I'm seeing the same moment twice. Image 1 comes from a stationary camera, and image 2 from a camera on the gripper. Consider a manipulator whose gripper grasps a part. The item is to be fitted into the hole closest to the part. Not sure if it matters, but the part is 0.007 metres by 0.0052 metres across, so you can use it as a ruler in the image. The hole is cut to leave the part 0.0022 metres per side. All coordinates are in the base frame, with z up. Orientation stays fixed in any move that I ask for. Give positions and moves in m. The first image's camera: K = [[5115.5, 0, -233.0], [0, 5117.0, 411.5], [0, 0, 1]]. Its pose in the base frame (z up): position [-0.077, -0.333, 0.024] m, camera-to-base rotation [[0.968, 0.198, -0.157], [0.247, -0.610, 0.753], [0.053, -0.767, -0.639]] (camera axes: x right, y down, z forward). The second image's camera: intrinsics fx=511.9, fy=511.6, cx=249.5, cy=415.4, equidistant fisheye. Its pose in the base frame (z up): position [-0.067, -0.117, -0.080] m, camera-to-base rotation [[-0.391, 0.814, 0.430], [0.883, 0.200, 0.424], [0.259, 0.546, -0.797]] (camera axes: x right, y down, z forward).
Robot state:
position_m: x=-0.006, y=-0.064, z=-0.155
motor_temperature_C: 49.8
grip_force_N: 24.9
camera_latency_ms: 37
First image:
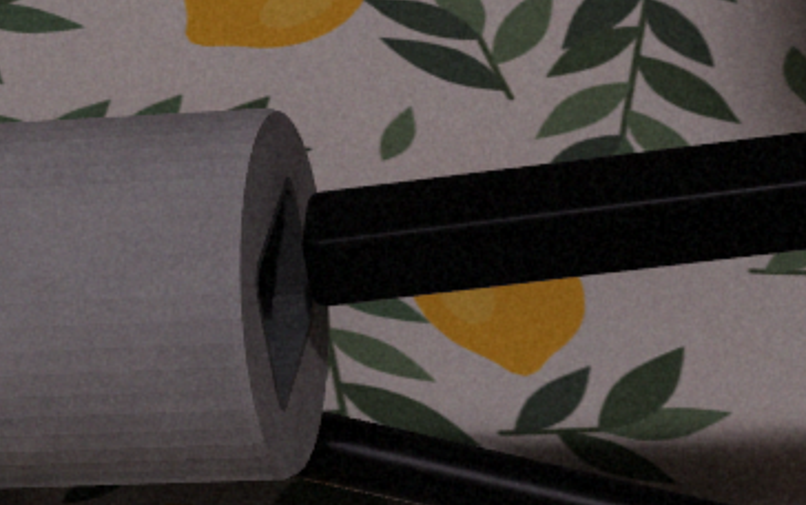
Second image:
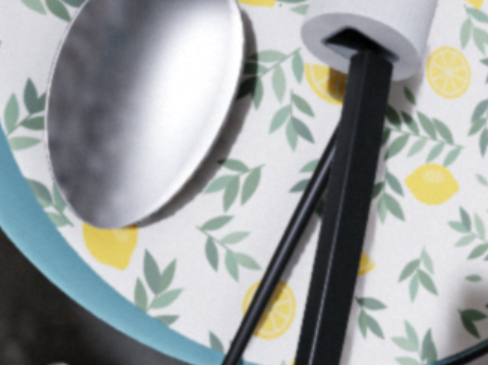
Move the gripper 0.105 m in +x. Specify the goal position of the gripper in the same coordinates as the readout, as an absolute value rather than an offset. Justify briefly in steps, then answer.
Now at x=-0.006, y=-0.064, z=-0.155
Move by x=0.105, y=0.000, z=0.000
x: -0.006 + 0.105 = 0.099
y: -0.064 + 0.000 = -0.064
z: -0.155 + 0.000 = -0.155
Final answer: x=0.099, y=-0.064, z=-0.155

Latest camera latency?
37 ms

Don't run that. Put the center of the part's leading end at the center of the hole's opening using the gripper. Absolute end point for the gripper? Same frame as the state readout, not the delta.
x=-0.007, y=-0.066, z=-0.157
